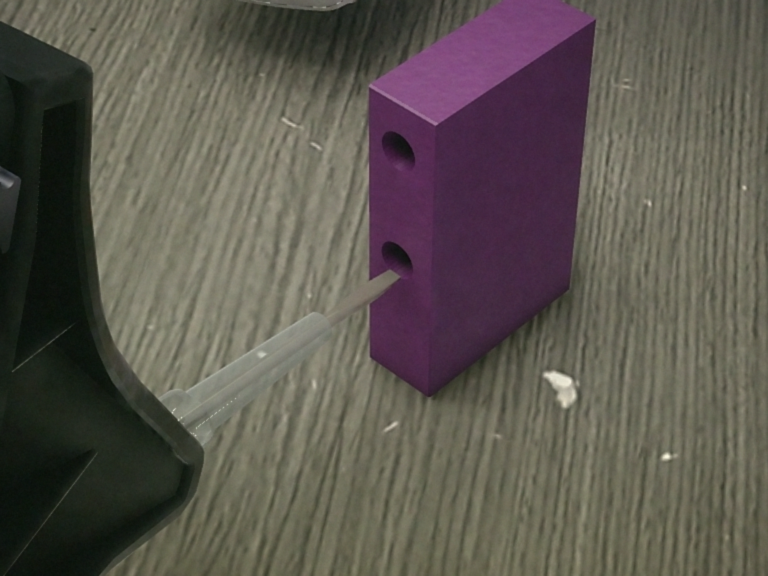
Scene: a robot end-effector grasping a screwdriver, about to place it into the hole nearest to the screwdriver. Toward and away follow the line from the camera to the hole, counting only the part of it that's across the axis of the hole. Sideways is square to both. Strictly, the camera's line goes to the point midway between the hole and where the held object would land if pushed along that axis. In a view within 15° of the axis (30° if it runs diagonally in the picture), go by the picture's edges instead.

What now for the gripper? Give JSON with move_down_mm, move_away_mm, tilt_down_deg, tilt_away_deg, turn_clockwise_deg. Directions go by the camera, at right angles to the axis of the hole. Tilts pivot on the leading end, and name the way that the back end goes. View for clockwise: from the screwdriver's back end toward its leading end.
{"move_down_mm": -2.0, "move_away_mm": -0.1, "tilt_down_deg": 0, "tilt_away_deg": 10, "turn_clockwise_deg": 0}
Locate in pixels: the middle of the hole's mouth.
x=397, y=260
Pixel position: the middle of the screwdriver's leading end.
x=395, y=274
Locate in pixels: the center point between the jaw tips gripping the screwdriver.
x=162, y=399
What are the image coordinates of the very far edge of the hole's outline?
x=387, y=267
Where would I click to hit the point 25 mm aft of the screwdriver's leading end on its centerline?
x=314, y=330
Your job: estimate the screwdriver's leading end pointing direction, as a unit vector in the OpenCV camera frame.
[0.61, -0.43, 0.67]
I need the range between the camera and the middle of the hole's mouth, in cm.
36.3 cm
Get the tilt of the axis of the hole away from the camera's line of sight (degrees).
57°
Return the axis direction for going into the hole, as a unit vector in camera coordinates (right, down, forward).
[0.69, -0.50, 0.53]
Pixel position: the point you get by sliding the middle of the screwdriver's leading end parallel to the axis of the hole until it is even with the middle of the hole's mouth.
x=402, y=268
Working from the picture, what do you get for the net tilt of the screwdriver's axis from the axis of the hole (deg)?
10°
